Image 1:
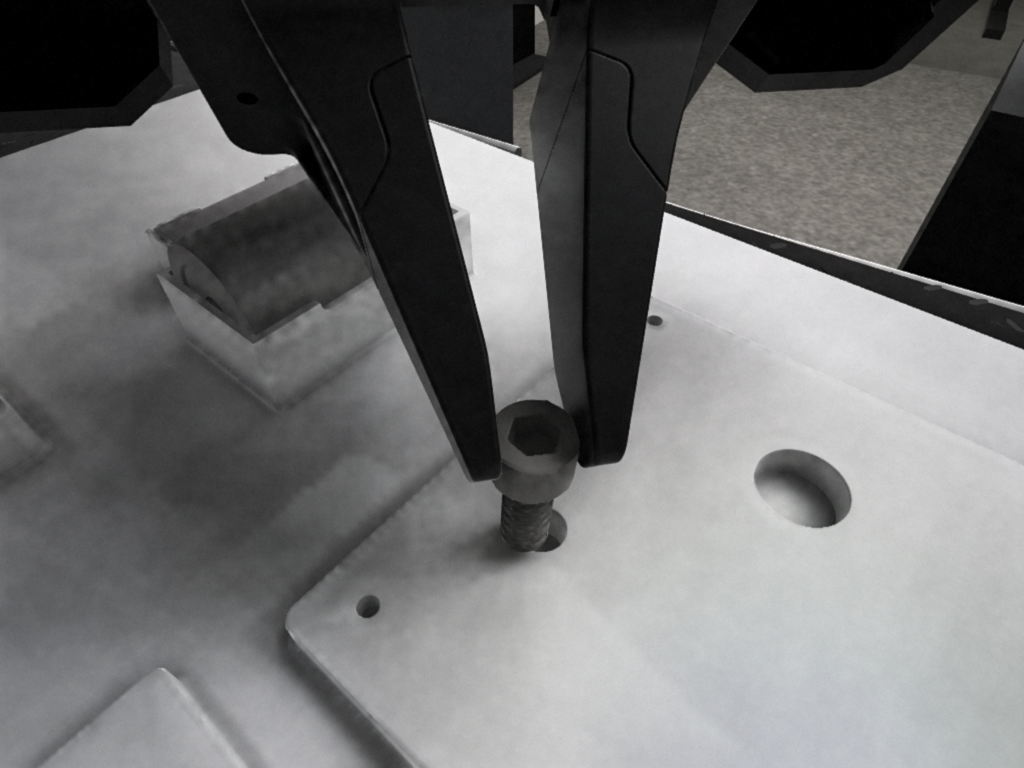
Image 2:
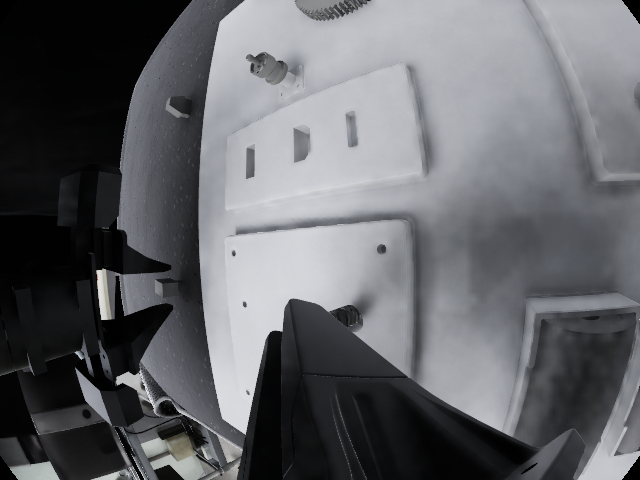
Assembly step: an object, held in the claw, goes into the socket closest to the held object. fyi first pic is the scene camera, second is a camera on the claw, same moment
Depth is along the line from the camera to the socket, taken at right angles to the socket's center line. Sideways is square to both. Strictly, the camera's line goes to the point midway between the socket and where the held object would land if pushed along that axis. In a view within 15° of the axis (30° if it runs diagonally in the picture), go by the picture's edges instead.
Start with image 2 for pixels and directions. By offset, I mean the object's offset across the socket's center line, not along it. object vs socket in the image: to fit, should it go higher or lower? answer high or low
low
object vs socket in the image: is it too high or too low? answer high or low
high
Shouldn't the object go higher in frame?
No
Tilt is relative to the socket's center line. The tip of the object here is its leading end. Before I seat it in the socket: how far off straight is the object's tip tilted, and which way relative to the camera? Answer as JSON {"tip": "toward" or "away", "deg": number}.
{"tip": "toward", "deg": 2.8}
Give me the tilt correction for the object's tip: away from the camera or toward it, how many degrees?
Away from the camera, 2.8°
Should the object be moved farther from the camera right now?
Yes
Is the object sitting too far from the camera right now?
No
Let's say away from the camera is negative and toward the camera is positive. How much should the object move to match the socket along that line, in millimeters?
-3 mm
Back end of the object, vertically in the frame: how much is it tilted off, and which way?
2.2°, up
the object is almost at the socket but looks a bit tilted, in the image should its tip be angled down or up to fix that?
its tip should be angled up.
